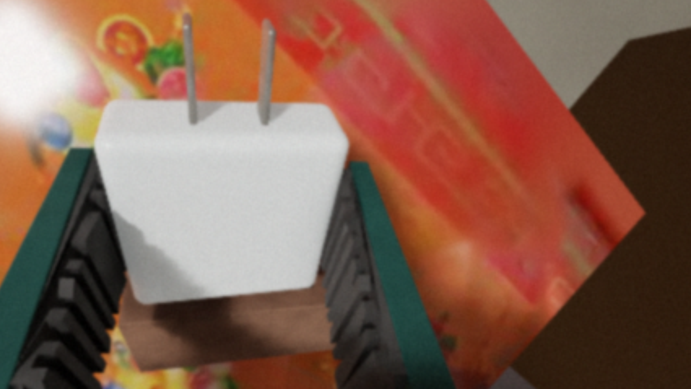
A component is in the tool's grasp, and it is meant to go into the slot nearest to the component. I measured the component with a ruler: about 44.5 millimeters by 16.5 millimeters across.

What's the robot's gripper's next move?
Swing the component's back end 5 degrees towards the camera, pivoting on its leading end. Twist it 2 degrees clockwise, as seen from its back end. Shift the component 2.9 mm right and 8.2 mm away from the camera. Then push it straight in.
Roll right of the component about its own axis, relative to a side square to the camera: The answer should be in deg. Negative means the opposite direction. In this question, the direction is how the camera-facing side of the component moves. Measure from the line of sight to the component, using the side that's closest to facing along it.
5
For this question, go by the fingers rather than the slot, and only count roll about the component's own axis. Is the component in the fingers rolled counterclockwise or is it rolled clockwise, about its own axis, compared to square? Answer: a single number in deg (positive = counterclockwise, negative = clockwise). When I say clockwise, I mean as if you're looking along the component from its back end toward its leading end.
6
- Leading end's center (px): [227, 275]
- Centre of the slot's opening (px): [238, 268]
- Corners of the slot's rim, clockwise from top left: [160, 250], [307, 241], [318, 287], [155, 301]
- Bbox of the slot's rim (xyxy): [155, 241, 318, 301]
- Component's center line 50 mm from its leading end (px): [228, 93]
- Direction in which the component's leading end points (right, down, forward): [-0.12, 0.73, 0.67]
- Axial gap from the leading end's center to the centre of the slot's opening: 8.9 mm
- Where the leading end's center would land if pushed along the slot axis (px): [228, 293]
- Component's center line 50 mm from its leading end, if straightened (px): [223, 105]
